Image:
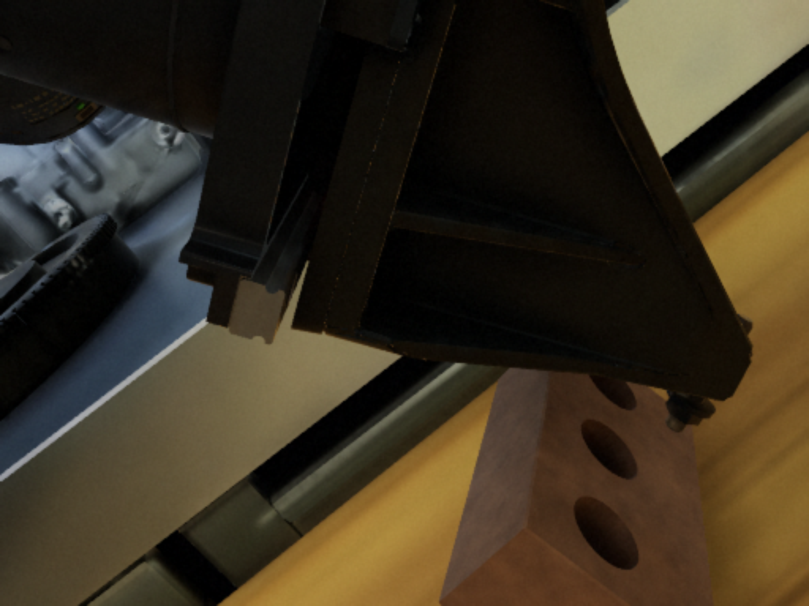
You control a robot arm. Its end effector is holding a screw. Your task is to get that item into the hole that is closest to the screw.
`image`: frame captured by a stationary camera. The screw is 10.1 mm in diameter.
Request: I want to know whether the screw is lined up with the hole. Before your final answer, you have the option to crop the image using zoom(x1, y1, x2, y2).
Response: zoom(509, 270, 809, 570)
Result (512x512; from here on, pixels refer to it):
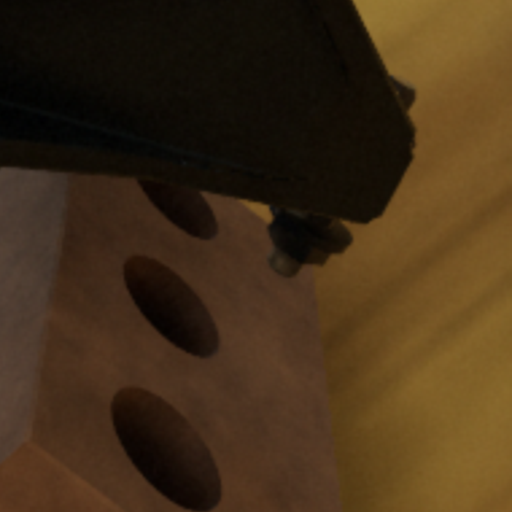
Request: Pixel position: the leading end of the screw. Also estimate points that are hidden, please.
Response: [280, 268]
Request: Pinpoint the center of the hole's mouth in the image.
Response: [171, 305]
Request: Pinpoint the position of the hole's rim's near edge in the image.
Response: [149, 322]
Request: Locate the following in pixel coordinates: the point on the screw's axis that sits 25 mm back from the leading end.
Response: [393, 99]
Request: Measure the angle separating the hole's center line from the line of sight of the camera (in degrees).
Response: 64°
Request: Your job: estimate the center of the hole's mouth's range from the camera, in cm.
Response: 19.2 cm
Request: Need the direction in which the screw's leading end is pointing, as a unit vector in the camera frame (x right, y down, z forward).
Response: [-0.39, 0.83, 0.40]
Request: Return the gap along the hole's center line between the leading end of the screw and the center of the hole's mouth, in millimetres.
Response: 14 mm
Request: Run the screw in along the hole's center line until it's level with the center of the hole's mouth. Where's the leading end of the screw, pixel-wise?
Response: [199, 337]
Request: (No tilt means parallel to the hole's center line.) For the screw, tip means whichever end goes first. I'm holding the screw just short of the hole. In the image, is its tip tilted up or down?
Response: Down
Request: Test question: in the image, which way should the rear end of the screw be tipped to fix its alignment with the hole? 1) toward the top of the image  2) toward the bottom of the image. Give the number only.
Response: 2
